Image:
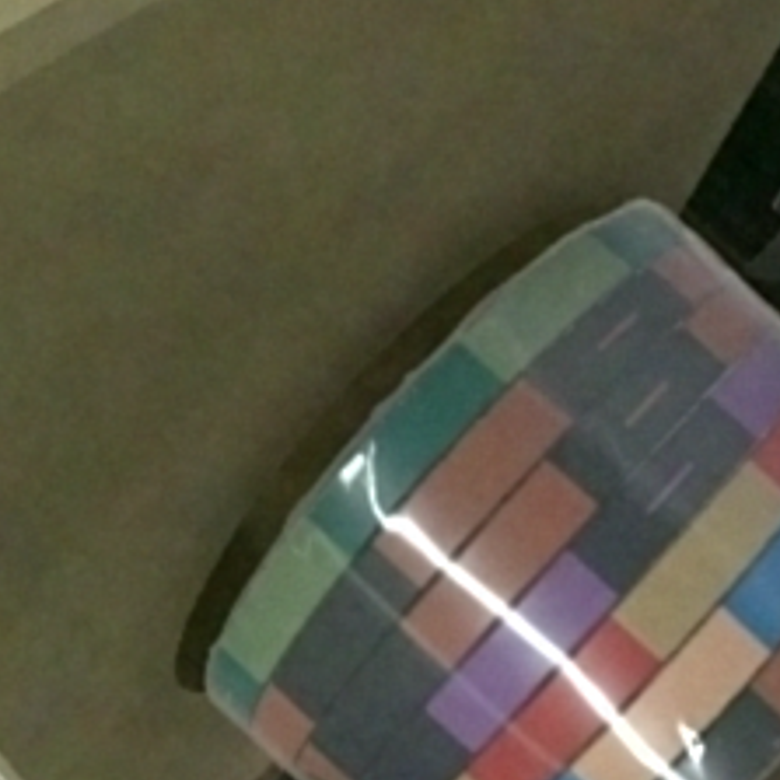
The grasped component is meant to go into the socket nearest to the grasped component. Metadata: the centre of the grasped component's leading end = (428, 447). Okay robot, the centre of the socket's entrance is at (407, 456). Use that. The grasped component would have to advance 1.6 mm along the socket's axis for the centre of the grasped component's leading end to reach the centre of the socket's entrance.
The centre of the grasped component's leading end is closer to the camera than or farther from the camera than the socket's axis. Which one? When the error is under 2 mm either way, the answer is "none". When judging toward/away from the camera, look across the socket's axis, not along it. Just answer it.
closer
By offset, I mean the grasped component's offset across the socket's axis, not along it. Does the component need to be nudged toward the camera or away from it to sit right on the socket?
Away from it
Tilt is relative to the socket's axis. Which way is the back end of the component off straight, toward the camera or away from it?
Away from the camera, by 2.3°.
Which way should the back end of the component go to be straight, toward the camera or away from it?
Toward the camera, by 2.3°.
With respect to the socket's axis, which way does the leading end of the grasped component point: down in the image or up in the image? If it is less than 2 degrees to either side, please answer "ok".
ok
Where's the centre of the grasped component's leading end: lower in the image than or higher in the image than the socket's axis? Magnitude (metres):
higher, 0.001 m
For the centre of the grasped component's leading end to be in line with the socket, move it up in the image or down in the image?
down
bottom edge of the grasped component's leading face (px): (214, 692)
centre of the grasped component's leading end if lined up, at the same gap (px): (425, 472)
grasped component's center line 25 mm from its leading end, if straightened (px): (728, 717)
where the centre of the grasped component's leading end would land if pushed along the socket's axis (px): (409, 431)
